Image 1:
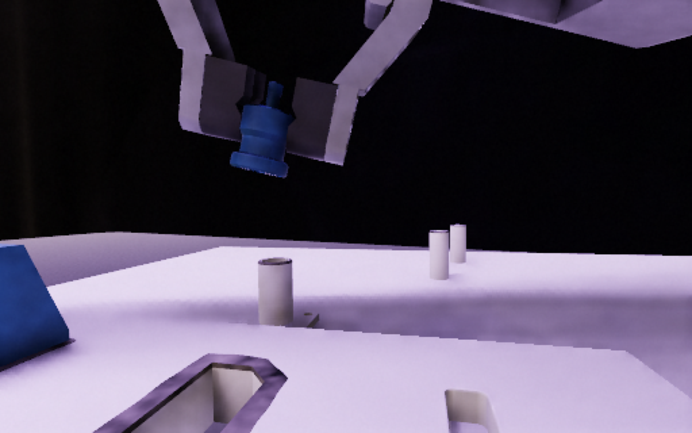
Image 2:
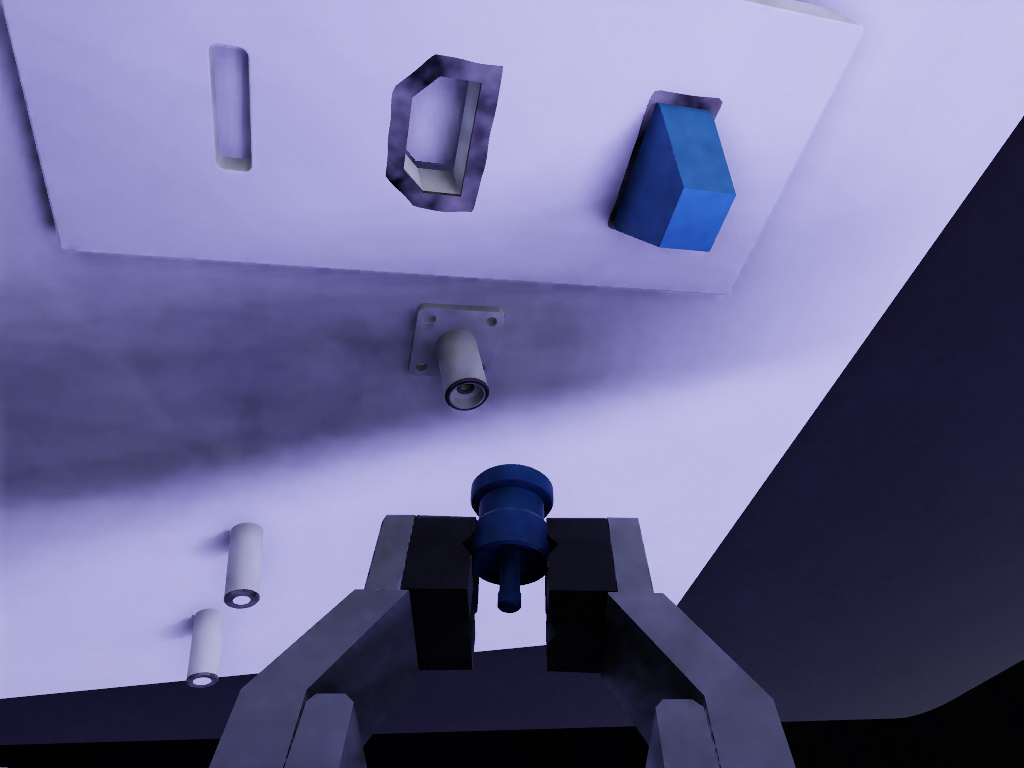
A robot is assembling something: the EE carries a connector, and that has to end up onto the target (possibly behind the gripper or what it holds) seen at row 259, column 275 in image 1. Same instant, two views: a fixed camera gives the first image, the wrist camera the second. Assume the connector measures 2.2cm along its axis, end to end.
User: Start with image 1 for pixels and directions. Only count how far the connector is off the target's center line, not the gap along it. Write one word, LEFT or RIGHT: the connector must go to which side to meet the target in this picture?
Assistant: RIGHT
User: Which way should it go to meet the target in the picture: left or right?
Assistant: Right
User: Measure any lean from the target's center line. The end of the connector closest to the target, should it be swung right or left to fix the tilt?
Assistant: It should be swung right.
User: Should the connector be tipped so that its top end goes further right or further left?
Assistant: left
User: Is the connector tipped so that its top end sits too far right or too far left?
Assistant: right
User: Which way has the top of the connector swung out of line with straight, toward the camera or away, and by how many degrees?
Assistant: Toward the camera, 3°
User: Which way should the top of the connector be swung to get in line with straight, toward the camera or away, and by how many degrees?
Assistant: Away from the camera, 3°
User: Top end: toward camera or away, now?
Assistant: toward
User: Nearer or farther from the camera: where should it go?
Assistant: nearer
